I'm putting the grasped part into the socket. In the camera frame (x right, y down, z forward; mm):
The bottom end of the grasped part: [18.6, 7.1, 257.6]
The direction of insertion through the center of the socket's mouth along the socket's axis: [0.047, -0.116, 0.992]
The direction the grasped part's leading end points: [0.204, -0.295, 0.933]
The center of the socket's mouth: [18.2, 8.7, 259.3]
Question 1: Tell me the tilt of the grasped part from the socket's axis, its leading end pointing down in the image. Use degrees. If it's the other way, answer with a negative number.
-11

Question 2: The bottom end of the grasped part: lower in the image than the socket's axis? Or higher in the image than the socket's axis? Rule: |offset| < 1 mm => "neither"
Higher

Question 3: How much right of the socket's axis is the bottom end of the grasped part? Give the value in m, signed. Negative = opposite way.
0.0004

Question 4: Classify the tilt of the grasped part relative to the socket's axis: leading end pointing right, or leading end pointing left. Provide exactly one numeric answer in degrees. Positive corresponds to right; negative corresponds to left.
9
